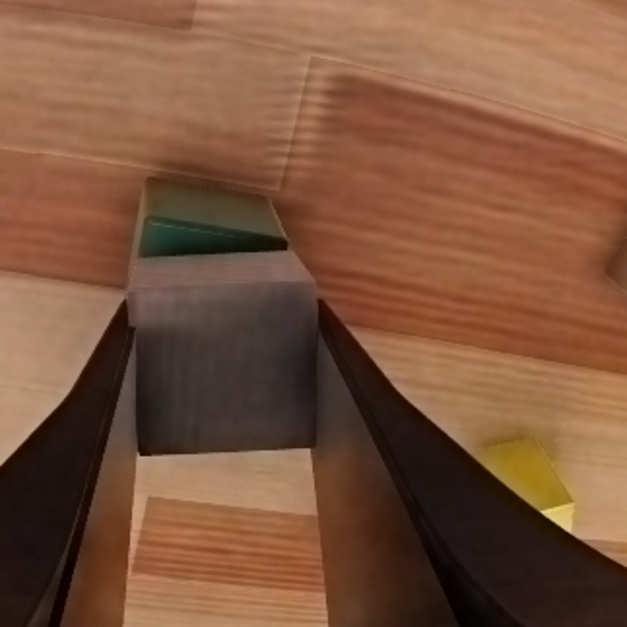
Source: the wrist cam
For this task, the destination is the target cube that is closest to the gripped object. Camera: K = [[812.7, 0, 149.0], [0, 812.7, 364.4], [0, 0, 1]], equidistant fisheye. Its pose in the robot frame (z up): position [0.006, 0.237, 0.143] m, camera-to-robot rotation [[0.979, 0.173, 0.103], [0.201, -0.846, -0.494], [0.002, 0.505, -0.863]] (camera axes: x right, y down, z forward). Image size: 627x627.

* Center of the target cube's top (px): x=203, y=298
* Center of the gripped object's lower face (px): x=218, y=327
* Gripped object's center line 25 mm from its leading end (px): x=224, y=367
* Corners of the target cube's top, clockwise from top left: x=144, y=215, x=292, y=240, x=257, y=373, x=120, y=353
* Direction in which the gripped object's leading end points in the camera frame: [0.04, -0.31, 0.95]
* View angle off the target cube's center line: 26 degrees
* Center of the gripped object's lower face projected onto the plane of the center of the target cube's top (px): x=217, y=318
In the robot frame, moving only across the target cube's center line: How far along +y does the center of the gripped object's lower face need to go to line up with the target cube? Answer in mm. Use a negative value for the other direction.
3.7
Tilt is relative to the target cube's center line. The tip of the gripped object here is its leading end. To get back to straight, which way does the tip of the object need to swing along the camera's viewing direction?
Toward the camera
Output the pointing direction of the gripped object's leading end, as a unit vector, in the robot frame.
[0.09, -0.20, -0.98]
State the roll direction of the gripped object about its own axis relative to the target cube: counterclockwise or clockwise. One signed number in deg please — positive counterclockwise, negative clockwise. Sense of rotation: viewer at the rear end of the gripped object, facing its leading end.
13
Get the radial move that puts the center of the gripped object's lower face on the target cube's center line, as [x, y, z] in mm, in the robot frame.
[-3.5, 3.7, 0.0]
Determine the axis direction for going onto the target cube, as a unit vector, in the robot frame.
[0.00, 0.00, -1.00]
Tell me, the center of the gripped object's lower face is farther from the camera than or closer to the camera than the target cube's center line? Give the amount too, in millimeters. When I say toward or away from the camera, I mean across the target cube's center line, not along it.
Farther, 4.7 mm
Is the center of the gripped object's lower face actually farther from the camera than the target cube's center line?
Yes
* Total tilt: 12 degrees
